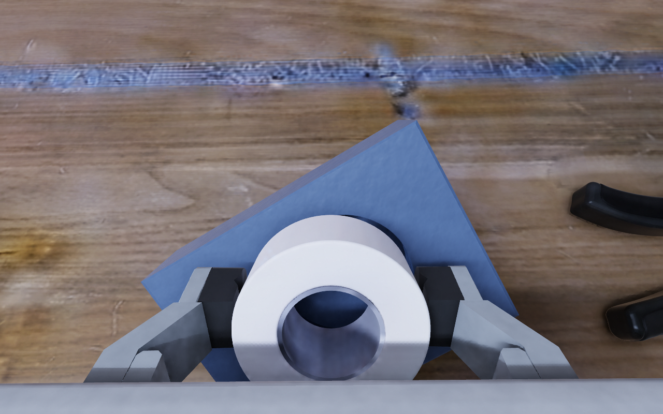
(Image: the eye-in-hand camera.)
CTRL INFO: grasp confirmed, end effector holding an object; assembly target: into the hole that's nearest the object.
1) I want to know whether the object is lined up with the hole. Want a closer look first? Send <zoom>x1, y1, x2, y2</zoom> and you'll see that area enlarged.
<zoom>170, 84, 500, 414</zoom>
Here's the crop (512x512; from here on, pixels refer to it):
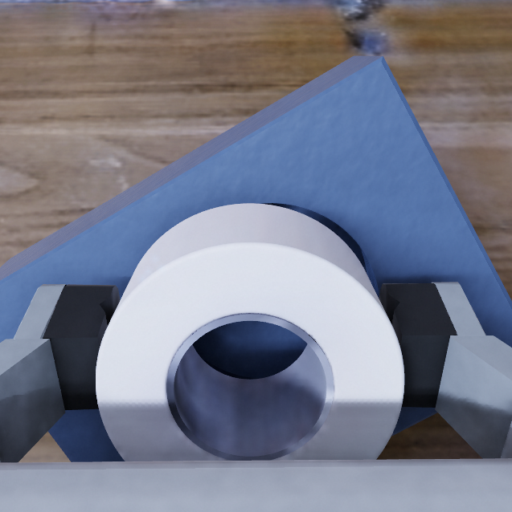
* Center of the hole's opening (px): (269,310)
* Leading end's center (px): (249,323)
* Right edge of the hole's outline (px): (379,302)
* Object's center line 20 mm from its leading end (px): (250,375)
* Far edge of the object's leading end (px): (258,432)
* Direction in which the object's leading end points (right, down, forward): [0.00, -0.25, 0.97]
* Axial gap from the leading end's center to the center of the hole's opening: 19.5 mm
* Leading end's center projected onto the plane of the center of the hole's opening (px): (248,288)
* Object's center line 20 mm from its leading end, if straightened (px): (251,372)
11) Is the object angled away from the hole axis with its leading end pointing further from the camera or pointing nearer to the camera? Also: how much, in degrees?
Nearer, 2 deg
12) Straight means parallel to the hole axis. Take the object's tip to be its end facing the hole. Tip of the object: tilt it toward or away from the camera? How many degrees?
Away, 2°
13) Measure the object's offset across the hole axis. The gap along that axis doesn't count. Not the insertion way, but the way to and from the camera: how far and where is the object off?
5.9 mm too close to the camera
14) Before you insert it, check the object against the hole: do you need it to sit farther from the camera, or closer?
Farther
